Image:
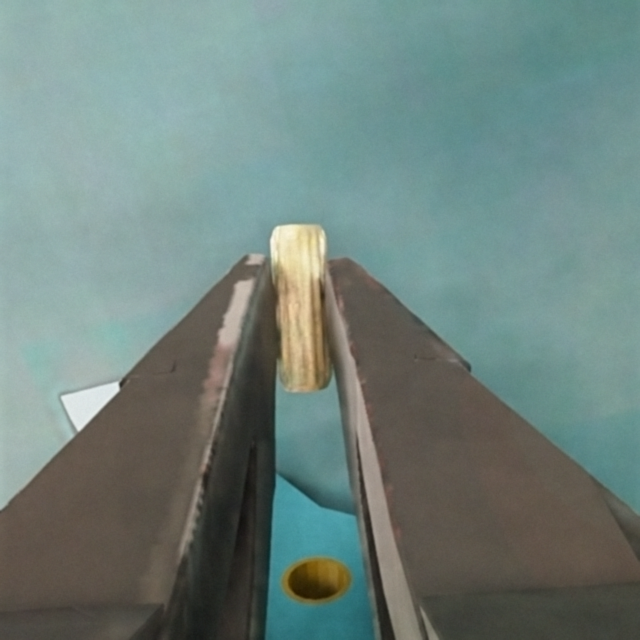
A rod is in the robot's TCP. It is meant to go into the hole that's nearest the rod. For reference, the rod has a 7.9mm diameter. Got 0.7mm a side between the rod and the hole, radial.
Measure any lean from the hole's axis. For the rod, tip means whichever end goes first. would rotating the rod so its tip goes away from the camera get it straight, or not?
yes
